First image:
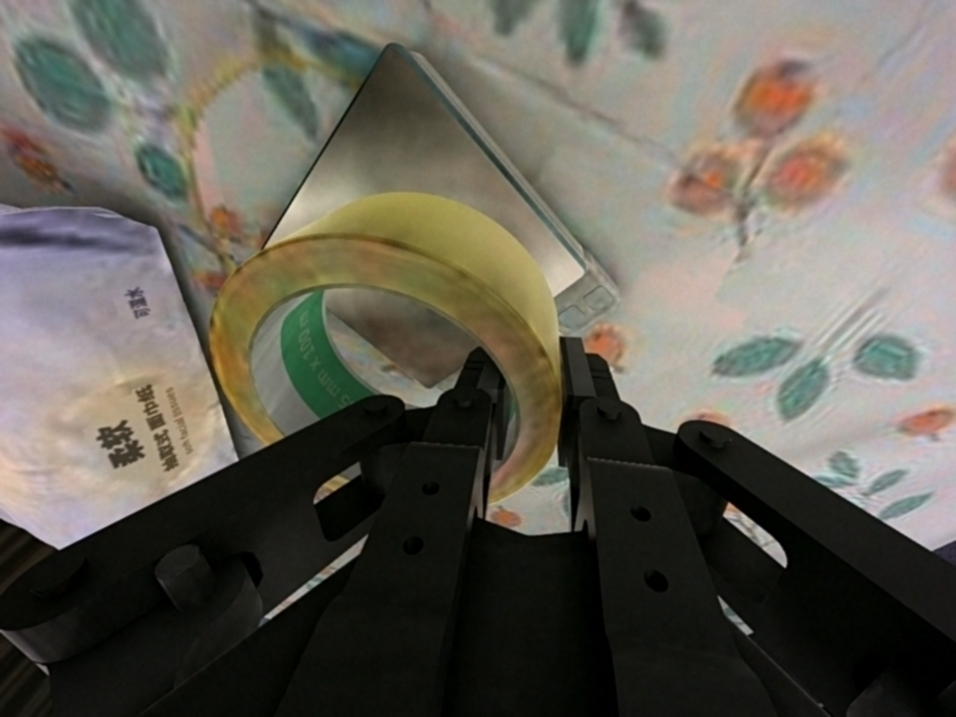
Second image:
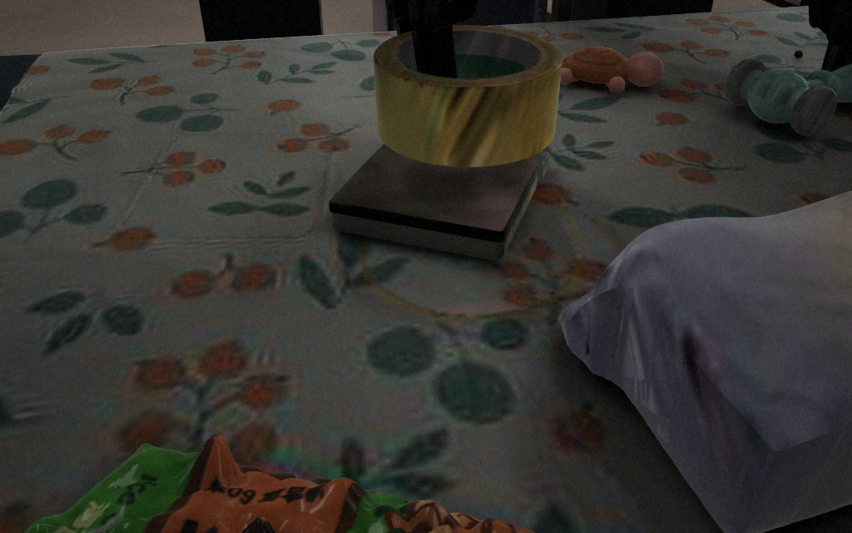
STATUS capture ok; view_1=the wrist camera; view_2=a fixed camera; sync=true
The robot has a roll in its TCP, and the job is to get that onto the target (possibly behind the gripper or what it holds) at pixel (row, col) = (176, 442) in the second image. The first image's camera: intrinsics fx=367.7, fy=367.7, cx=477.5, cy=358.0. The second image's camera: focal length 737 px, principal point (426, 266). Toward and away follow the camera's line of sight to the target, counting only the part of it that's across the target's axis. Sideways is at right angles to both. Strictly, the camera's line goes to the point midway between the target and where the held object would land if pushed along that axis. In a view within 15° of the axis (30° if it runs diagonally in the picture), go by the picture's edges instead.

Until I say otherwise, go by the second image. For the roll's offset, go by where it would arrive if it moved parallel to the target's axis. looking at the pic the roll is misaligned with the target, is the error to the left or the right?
to the right
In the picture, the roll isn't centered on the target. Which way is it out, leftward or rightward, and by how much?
Rightward, 12.6 mm
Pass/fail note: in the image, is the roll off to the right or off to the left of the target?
Off to the right
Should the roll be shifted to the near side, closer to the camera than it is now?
Yes
